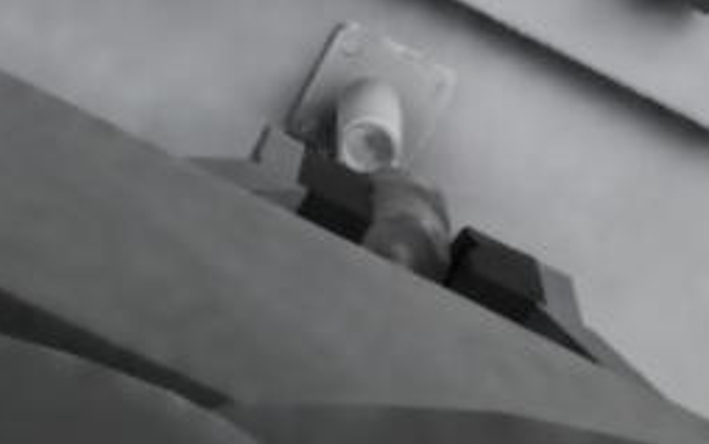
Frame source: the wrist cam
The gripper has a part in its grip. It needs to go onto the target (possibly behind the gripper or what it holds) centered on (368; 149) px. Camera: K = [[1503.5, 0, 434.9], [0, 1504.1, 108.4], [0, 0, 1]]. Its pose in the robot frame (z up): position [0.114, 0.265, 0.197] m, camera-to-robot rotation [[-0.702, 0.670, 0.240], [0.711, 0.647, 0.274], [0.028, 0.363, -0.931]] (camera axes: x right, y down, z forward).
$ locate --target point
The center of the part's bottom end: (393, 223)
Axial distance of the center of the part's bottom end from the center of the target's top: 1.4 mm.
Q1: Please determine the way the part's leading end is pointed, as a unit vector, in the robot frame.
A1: [0.06, 0.07, -1.00]
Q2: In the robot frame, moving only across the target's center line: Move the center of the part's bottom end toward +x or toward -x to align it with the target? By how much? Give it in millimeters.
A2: 4.7 mm -x
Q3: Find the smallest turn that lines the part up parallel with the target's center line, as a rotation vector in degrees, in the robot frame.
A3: [-4, 4, 0]
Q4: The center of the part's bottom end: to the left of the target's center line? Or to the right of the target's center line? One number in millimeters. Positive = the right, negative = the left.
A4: 3.3
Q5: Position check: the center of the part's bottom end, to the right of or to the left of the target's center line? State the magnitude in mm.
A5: 3.3 mm right
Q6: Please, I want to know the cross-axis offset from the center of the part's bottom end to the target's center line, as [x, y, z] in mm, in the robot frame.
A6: [-4.7, -9.0, 0.0]
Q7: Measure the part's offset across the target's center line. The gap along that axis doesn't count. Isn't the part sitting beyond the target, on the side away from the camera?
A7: Yes
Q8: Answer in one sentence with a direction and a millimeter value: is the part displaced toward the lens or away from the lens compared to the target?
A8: It is displaced 9.6 mm away from the lens.
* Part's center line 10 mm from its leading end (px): (393, 251)
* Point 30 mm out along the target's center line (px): (364, 257)
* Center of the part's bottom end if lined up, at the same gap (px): (368, 154)
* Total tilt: 5.5°
